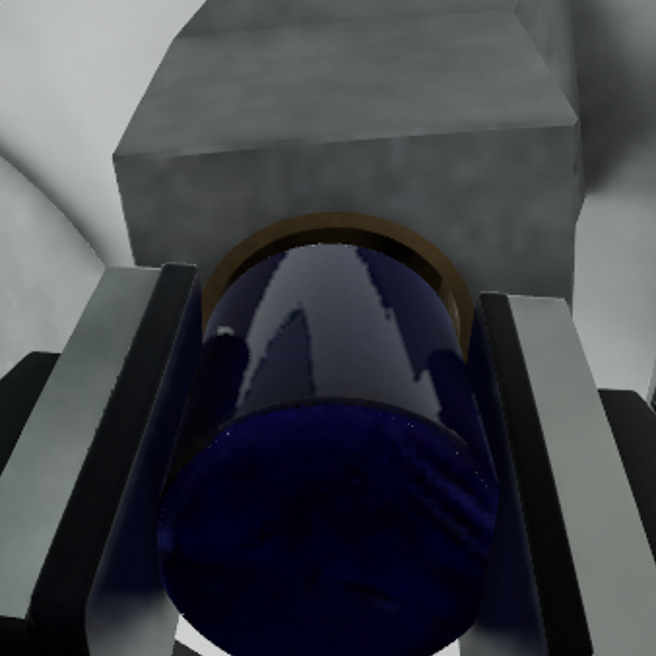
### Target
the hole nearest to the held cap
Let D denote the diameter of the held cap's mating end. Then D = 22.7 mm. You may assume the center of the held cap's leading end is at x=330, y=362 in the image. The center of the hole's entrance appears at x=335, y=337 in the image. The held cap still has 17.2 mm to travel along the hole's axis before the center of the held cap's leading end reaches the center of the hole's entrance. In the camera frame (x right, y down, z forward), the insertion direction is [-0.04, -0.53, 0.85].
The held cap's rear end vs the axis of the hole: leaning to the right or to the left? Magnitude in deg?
right, 0.5°

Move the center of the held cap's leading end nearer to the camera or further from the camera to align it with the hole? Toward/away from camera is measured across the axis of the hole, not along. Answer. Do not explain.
further

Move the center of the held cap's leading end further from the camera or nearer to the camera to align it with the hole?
further

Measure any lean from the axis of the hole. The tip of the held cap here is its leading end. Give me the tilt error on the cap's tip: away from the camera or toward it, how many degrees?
Away from the camera, 7.6°

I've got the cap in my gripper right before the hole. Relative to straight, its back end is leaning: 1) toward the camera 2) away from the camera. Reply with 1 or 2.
1
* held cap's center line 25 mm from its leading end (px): x=332, y=542
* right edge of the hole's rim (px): x=459, y=338
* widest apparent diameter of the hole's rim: 247 px
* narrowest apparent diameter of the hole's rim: 205 px
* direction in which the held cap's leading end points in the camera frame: [-0.05, -0.41, 0.91]
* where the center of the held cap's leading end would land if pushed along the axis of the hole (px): x=331, y=263
